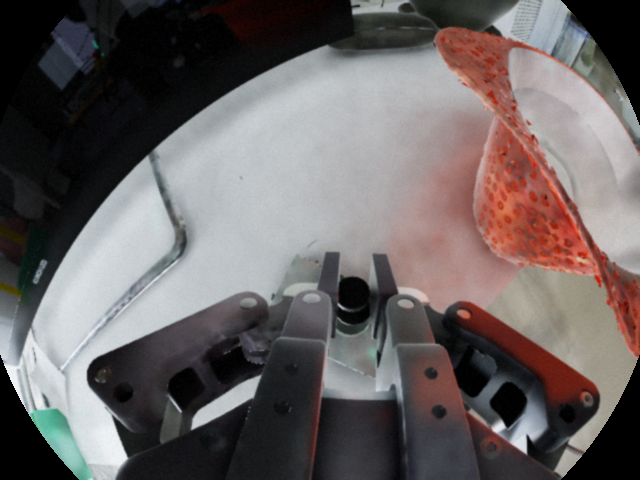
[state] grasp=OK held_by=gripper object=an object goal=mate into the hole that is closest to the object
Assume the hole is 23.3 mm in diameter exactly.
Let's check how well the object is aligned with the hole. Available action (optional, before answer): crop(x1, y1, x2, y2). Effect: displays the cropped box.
crop(310, 250, 430, 370)
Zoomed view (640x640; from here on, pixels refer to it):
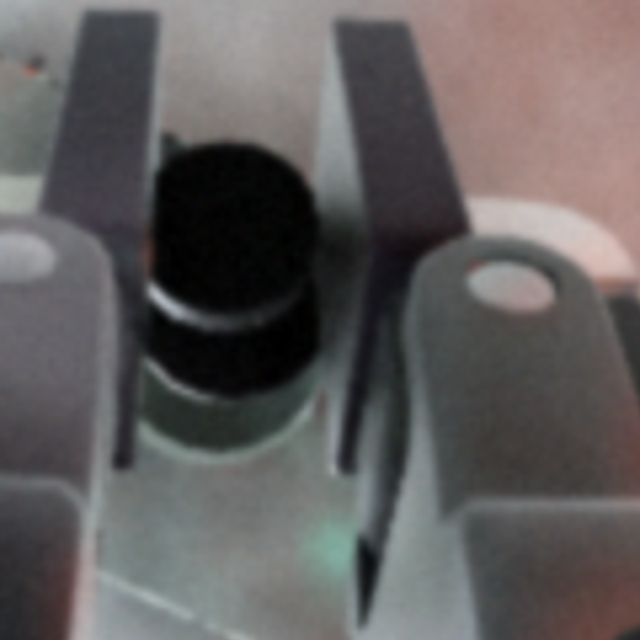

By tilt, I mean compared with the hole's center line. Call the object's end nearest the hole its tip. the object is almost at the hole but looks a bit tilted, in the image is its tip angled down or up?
its tip is angled down.

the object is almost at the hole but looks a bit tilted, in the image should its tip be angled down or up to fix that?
its tip should be angled up.

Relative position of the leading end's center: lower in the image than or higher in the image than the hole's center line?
Higher
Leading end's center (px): (232, 309)
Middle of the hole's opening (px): (214, 351)
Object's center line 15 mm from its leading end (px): (227, 253)
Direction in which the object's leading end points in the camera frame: [0.15, 0.59, 0.79]
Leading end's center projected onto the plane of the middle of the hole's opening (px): (233, 310)
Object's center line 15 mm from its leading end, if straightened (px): (228, 307)
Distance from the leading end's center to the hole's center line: 4.7 mm
